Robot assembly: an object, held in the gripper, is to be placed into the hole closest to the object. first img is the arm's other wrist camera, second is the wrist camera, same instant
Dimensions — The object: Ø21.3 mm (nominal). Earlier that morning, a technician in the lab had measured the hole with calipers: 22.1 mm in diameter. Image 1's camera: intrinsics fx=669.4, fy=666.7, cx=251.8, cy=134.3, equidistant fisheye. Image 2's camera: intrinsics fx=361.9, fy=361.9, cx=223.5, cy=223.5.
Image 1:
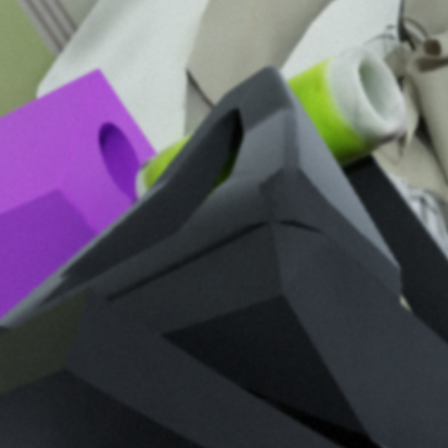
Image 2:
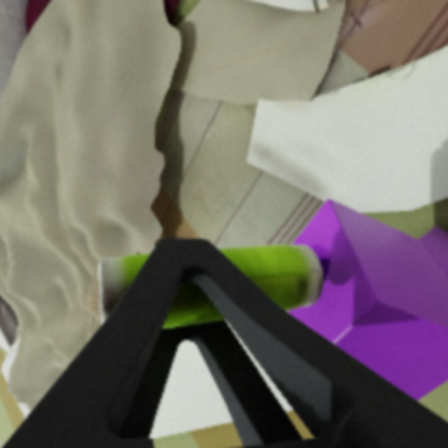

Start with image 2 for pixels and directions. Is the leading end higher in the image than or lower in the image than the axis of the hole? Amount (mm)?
lower, 2 mm
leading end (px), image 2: (305, 274)
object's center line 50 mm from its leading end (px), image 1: (321, 119)
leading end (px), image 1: (165, 196)
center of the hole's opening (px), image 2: (310, 270)
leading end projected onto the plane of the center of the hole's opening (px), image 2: (331, 284)
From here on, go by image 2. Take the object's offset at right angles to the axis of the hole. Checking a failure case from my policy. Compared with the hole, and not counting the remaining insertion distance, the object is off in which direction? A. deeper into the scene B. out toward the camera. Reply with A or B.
B
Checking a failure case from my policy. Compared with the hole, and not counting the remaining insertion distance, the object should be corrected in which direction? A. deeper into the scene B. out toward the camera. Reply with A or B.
A
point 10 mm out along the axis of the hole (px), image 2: (289, 262)
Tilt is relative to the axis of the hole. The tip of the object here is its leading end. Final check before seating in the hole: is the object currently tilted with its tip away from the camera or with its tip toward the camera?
It is tilted with its tip 5.9° away from the camera.
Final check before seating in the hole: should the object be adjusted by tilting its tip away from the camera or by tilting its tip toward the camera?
It should be adjusted by tilting its tip 5.9° toward the camera.
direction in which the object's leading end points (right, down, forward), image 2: [0.93, -0.04, 0.37]
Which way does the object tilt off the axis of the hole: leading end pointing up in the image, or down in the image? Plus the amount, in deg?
up, 22.6°
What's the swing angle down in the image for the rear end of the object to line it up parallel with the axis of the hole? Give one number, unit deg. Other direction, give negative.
-22.6
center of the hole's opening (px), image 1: (121, 160)
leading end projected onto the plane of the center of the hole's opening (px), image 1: (130, 210)
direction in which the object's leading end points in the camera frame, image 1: [-0.73, 0.37, 0.58]
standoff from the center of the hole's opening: 11 mm
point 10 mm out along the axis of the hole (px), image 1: (153, 146)
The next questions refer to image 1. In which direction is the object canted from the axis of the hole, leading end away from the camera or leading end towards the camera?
away
